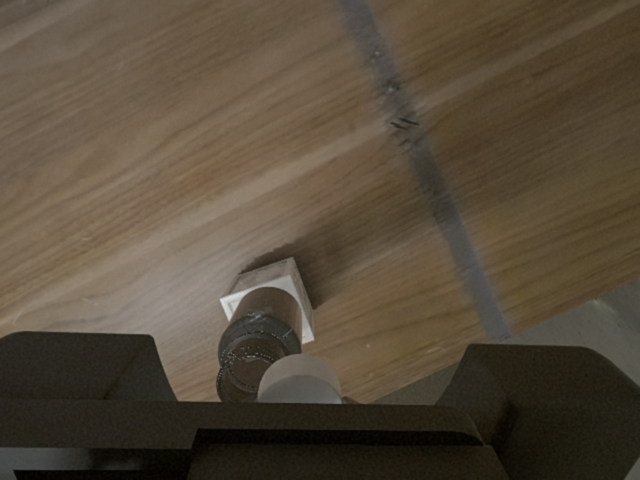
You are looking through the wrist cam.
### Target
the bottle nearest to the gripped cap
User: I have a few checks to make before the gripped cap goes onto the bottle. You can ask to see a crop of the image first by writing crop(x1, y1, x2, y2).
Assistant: crop(130, 200, 410, 480)
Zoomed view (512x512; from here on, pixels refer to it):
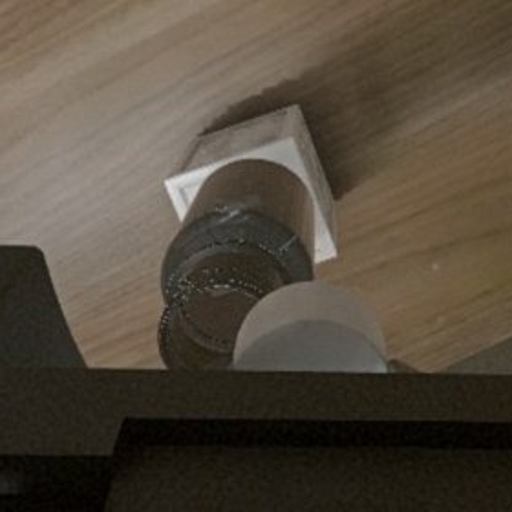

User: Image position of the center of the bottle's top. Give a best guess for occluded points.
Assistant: x=221, y=341

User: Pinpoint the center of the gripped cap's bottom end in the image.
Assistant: x=310, y=351

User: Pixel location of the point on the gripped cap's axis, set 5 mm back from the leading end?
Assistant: x=310, y=363

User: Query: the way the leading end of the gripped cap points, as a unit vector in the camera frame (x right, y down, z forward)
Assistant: [-0.06, -0.11, 0.99]

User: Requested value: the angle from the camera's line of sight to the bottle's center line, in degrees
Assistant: 35°

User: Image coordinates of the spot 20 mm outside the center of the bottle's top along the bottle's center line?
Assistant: x=207, y=396

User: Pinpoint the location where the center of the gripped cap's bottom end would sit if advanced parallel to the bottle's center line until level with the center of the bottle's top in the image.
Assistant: x=310, y=341

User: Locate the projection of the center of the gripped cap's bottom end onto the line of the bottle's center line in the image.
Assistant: x=219, y=352

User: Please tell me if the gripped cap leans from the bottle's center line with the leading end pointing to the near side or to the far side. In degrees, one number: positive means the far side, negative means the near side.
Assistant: 5

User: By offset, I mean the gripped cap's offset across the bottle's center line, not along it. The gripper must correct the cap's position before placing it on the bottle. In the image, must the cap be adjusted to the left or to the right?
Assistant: To the left

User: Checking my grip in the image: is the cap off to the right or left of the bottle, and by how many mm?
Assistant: Right, 22.5 mm

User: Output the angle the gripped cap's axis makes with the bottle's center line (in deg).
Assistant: 5°
